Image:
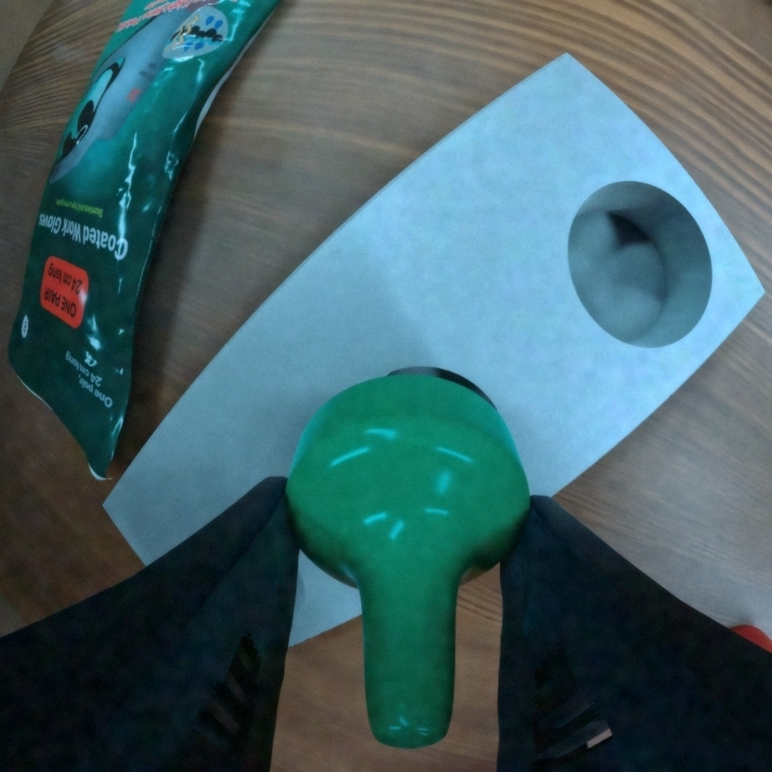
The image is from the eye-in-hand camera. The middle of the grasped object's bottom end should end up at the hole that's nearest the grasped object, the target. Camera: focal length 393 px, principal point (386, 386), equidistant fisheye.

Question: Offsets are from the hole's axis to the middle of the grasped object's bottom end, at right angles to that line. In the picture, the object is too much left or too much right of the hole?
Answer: Too much left
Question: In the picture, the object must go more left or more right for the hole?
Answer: More right
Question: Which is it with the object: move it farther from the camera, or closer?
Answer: Move it farther from the camera, 2.6 mm.
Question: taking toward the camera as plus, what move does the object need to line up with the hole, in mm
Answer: -2.6 mm
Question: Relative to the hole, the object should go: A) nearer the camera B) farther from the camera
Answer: B
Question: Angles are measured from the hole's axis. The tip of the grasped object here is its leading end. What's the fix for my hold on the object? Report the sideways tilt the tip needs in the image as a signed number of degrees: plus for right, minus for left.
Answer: 14°
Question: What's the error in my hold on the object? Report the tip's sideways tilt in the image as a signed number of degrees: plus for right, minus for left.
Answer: -14°
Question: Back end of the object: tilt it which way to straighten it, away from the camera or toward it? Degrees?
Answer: Toward the camera, 15°
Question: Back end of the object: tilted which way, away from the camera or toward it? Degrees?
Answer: Away from the camera, 15°
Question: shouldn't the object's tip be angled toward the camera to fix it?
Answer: no
